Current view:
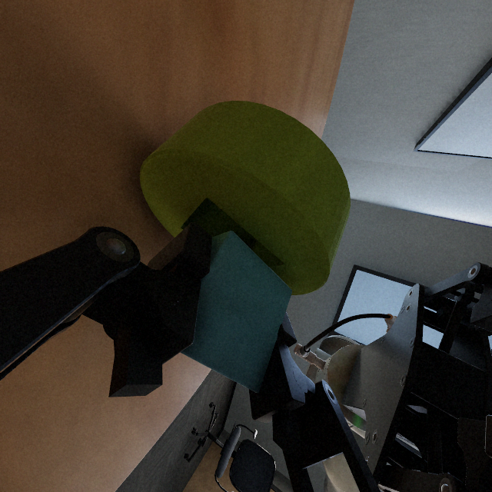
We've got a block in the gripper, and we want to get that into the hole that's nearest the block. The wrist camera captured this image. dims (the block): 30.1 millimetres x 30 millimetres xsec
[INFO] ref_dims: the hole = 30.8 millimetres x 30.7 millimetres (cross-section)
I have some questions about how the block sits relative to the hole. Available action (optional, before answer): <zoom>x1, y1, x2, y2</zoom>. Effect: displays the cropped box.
<zoom>110, 140, 400, 430</zoom>
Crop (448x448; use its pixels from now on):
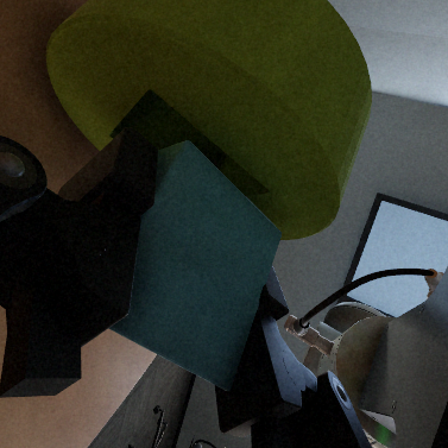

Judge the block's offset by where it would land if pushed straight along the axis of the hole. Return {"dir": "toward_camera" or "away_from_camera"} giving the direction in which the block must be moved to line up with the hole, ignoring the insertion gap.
{"dir": "toward_camera"}

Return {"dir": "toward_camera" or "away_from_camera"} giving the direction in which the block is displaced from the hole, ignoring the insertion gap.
{"dir": "away_from_camera"}

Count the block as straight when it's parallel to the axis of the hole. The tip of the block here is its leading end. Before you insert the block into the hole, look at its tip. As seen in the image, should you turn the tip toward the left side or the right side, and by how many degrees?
The right side, 2.0 degrees

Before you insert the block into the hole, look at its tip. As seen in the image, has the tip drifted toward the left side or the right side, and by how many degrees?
The left side, 2.0 degrees

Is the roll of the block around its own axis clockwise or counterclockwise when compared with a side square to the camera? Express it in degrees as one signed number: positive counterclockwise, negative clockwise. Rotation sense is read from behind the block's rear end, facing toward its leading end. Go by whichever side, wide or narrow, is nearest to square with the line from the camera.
-30.1

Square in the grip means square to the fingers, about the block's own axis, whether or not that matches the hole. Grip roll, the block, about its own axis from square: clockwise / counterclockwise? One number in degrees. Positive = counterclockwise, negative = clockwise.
0.4

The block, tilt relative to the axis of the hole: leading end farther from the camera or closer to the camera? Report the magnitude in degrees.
farther, 5.3 degrees

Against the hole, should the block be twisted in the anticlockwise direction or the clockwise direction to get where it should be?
anticlockwise

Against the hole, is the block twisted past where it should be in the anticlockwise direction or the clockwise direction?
clockwise
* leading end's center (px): x=193, y=196
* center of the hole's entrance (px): x=180, y=160
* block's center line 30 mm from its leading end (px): x=120, y=333
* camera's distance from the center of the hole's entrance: 7.2 cm
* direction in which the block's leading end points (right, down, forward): [0.40, -0.76, 0.52]
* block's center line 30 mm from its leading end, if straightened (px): x=115, y=329
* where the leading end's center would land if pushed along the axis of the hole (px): x=203, y=178
